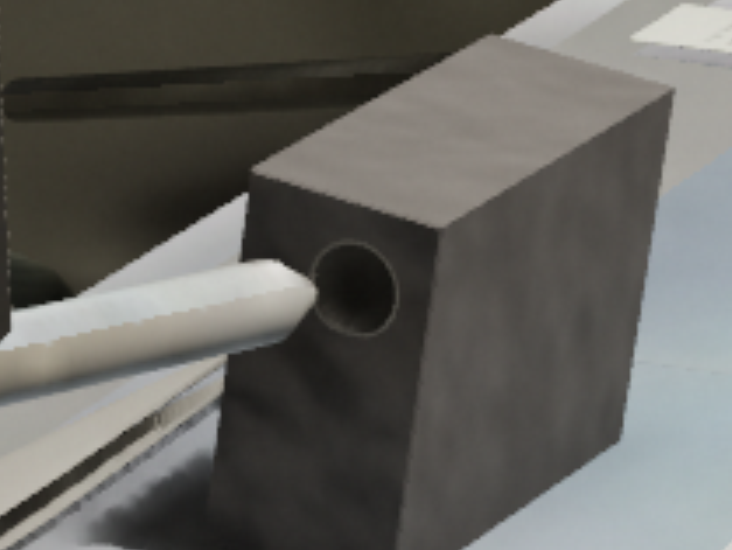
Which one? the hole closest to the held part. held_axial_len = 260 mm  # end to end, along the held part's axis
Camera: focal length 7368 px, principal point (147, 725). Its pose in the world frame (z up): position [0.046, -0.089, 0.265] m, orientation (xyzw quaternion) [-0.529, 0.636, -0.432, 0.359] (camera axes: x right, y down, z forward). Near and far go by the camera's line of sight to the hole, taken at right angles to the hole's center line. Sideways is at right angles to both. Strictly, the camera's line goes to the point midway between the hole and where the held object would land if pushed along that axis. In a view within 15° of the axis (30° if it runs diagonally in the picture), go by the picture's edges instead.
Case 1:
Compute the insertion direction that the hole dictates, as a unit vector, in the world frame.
[0.78, -0.63, 0.00]
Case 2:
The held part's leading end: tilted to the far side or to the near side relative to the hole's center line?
far side
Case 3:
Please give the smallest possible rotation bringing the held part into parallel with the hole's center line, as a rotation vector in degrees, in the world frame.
[-7, -8, -1]
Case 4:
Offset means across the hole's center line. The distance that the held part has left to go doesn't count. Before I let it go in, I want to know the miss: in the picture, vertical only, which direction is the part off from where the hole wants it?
Up
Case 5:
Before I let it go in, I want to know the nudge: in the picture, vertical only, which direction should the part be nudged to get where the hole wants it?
Down
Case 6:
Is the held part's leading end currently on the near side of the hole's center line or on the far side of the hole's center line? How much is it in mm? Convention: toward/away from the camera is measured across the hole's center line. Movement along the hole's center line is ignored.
near side, 1.6 mm
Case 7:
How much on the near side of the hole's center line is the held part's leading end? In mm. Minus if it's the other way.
+1.6
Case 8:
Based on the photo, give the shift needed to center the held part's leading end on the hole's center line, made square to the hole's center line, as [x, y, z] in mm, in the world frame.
[0.1, 0.1, -2.6]
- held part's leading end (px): (307, 292)
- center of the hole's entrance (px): (353, 289)
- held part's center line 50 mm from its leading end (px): (54, 349)
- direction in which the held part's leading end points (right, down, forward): [0.46, -0.15, 0.88]
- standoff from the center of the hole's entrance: 9.8 mm
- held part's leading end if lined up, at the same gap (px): (305, 318)
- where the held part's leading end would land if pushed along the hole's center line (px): (355, 264)
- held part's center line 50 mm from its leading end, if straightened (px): (44, 450)
